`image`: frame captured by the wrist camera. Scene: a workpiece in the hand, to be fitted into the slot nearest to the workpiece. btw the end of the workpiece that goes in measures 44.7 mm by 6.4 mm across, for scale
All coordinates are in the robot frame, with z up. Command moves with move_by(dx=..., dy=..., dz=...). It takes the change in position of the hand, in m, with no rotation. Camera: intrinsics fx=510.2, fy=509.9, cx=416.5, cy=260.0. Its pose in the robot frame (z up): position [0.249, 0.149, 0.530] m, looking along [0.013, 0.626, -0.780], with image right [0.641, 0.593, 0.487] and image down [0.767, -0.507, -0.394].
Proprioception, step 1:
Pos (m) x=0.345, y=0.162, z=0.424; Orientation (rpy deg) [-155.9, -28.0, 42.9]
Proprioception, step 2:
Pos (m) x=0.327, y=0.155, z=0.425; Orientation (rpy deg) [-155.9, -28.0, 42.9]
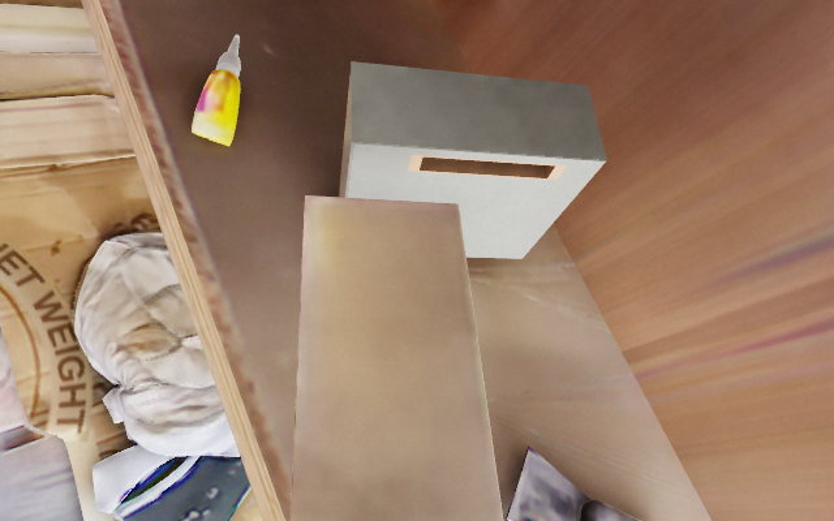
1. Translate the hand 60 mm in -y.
move_by(dx=0.000, dy=-0.060, dz=0.000)

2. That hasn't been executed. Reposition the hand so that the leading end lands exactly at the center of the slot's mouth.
move_by(dx=0.011, dy=0.041, dz=0.004)

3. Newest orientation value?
[-155.9, -28.0, 42.9]

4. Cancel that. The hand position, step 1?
x=0.345, y=0.162, z=0.424
